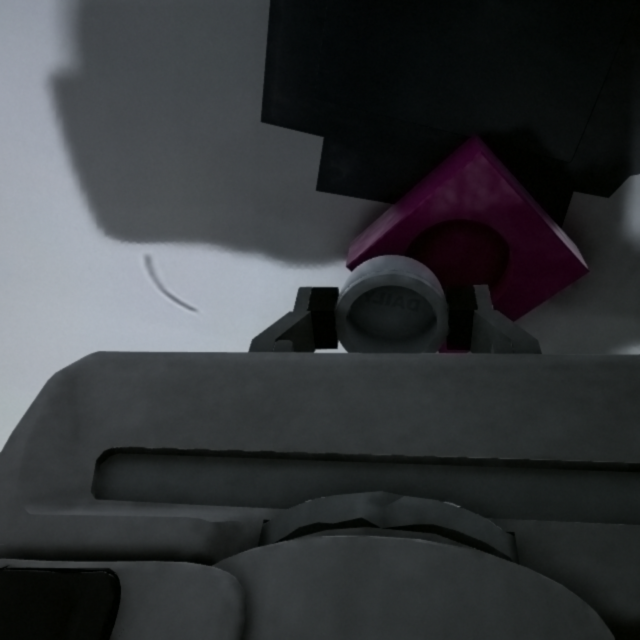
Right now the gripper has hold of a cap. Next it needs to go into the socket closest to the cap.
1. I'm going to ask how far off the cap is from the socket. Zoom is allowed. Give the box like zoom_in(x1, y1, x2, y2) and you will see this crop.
zoom_in(200, 50, 590, 440)
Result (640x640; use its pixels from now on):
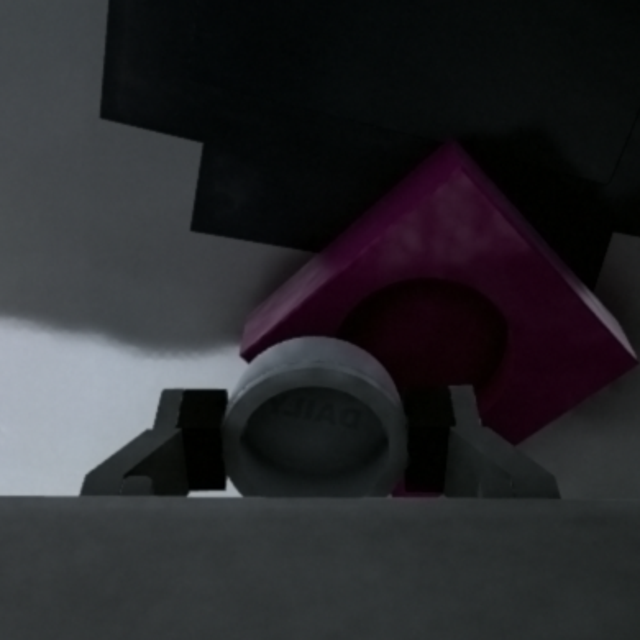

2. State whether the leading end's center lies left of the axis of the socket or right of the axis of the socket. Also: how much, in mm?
25 mm left

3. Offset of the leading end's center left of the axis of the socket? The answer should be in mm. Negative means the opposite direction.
25
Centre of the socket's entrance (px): (420, 361)
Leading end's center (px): (314, 407)
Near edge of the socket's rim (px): (420, 277)
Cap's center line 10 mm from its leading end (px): (313, 429)
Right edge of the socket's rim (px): (514, 357)
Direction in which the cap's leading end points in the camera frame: [0.12, -0.53, 0.84]
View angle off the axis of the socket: 28.5°
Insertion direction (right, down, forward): [0.13, -0.55, 0.83]
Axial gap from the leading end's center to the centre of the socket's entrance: 15 mm
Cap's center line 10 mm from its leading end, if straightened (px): (312, 430)
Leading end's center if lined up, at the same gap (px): (424, 392)
